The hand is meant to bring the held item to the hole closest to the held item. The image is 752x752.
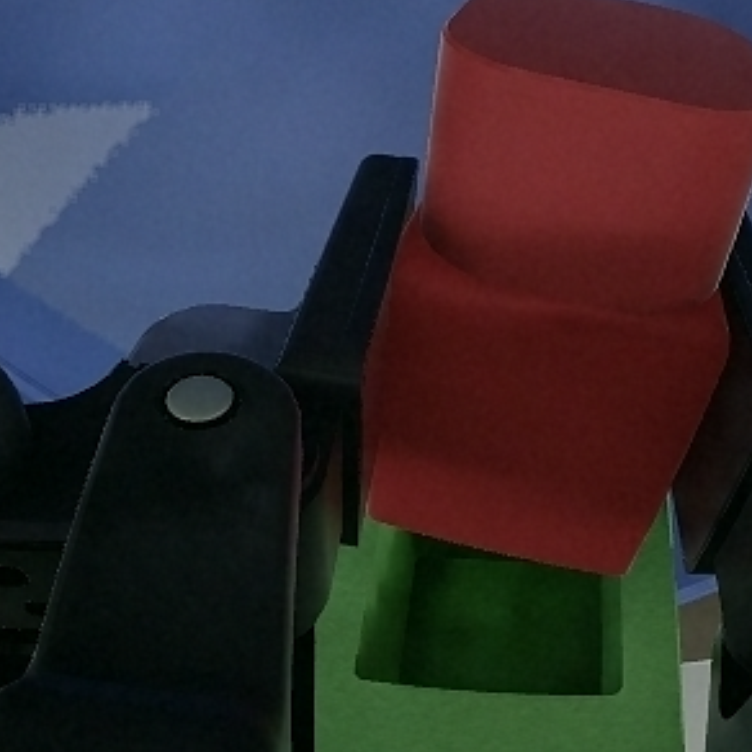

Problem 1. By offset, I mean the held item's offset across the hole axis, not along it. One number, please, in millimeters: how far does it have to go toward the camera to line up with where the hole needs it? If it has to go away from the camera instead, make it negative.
+13 mm

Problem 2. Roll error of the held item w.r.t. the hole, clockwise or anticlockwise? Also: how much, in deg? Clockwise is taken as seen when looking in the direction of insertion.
clockwise, 7°

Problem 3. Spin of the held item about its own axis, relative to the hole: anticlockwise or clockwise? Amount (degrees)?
clockwise, 7°

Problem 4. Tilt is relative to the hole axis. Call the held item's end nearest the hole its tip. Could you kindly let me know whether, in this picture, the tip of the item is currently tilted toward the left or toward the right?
The tip is tilted toward the left.

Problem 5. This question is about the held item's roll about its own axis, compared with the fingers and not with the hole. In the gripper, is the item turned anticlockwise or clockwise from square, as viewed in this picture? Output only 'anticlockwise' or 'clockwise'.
clockwise

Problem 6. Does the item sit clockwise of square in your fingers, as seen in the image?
Yes

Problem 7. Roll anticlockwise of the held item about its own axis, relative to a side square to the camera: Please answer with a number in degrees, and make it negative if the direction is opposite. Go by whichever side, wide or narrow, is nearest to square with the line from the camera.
1

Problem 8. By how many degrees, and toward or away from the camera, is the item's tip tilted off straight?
7 degrees, toward the camera.

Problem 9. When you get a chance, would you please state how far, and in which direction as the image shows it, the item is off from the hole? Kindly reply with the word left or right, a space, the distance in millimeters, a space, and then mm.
right 4 mm

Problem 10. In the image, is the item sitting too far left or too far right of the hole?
Right

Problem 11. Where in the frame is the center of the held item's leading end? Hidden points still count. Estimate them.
(517, 456)

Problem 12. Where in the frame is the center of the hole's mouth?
(495, 576)

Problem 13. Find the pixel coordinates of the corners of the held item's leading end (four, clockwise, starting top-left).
(431, 352), (639, 398), (627, 579), (363, 519)

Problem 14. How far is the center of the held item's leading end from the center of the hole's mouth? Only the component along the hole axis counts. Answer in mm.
10 mm

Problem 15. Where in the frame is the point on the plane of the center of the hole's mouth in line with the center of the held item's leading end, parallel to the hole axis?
(518, 494)
